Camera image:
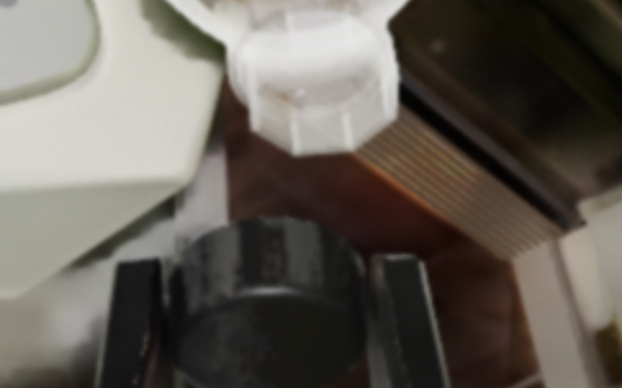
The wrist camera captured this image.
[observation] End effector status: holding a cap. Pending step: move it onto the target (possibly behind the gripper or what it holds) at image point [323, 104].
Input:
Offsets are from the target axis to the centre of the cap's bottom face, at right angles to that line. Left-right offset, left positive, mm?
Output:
11 mm

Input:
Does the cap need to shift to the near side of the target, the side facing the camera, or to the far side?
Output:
near
